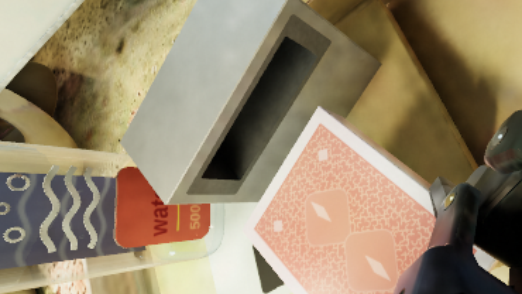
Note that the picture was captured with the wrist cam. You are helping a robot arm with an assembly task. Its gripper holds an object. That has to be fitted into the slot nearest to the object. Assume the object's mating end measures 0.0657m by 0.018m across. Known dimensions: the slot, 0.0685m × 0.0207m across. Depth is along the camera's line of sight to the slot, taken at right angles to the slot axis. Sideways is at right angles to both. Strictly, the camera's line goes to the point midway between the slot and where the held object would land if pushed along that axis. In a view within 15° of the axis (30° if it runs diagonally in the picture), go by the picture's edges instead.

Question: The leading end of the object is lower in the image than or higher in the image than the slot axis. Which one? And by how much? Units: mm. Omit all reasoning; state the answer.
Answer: 7.8 mm lower
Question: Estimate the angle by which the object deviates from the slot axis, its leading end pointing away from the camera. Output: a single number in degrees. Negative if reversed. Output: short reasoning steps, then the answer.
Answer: If it were straight, the object would be seen about 57° from end-on
It's seen about 53° from end-on
Its rear end leans 57 - 53 = 4° closer to the camera, so its leading end points farther from the camera
Final answer: 4
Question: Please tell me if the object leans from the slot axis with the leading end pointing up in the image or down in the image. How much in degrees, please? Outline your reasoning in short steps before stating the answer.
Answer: Leading end at [292, 171]
50 mm back along its center line: [367, 243]
If it were straight, that would be at [368, 247]
The difference has a component of 2.3 px up in the image
At about 2.6 px/mm, that's 2.3 / 2.6 = 0.9 mm
Its rear end leans asin(0.9 / 50) = 1° that way, so its leading end points down in the image
Final answer: 1 degree down
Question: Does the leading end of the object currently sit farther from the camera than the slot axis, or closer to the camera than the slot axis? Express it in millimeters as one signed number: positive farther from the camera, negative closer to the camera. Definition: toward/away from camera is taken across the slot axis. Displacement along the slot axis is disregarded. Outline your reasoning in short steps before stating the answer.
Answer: Leading end at [292, 171], slot at [260, 115]
Gap along the axis ≈ 18.1 mm
Pushed straight in, it lands at [269, 148]
Its miss has a component of 30.5 px farther from the camera
Scale that way ≈ 1.51 px/mm
Offset = 30.5 / 1.51 = 20.2 mm
Final answer: 20.2
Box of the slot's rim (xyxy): [199, 35, 318, 180]
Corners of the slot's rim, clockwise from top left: [285, 35], [318, 55], [240, 180], [199, 178]
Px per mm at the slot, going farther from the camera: 1.7
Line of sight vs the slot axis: 47 degrees
